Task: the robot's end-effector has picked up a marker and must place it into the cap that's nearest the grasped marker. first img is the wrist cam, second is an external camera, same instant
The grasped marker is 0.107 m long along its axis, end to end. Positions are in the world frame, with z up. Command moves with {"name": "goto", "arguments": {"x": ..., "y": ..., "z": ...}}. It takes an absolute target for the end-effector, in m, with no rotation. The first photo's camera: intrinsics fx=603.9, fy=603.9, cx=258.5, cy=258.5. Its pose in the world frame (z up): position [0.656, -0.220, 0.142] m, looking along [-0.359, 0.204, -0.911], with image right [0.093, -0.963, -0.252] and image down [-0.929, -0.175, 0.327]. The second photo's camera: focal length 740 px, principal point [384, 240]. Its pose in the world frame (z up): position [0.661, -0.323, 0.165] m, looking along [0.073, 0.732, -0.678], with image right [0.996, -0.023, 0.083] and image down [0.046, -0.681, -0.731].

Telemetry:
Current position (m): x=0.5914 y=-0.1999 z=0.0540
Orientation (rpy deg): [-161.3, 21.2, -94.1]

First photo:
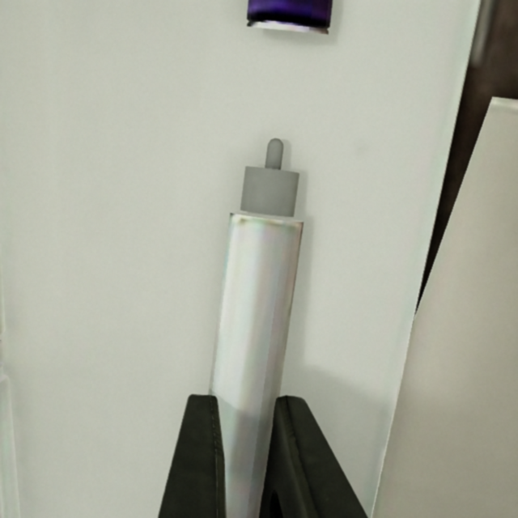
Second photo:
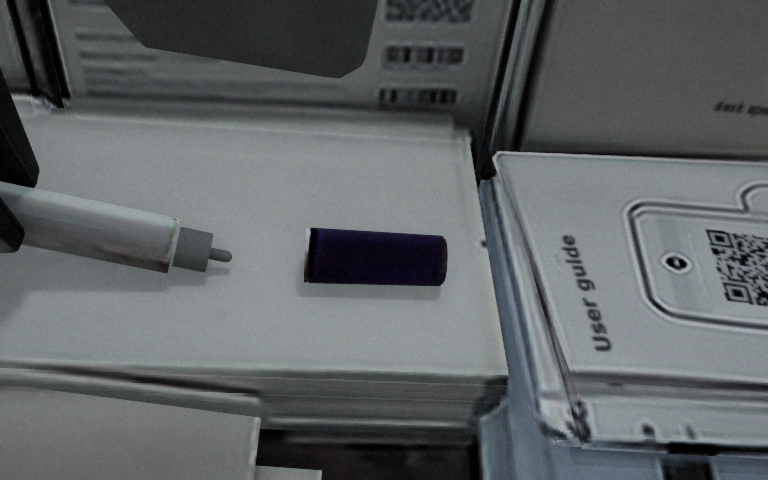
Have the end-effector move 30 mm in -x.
{"name": "goto", "arguments": {"x": 0.5614, "y": -0.1999, "z": 0.0540}}
